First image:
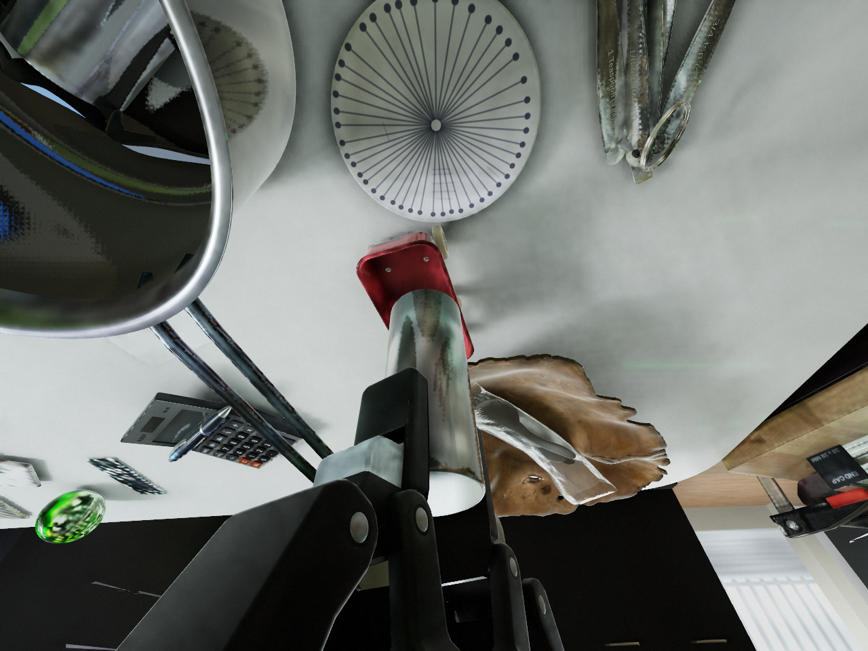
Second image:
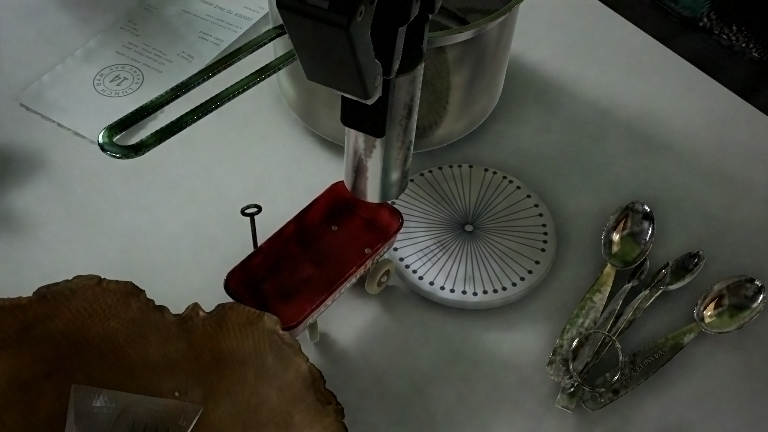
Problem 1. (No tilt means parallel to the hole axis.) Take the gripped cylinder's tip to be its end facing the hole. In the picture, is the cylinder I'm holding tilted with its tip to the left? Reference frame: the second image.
Yes

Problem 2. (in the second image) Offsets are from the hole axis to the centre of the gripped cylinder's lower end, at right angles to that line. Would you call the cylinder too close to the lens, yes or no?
No

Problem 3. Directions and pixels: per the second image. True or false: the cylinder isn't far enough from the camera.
False

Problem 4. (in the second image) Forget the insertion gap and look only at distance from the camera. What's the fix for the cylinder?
Move it toward the camera.

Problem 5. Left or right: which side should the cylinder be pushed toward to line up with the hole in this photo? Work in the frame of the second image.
left

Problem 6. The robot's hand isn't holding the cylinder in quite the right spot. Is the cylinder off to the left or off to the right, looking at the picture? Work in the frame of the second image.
It's off to the right.
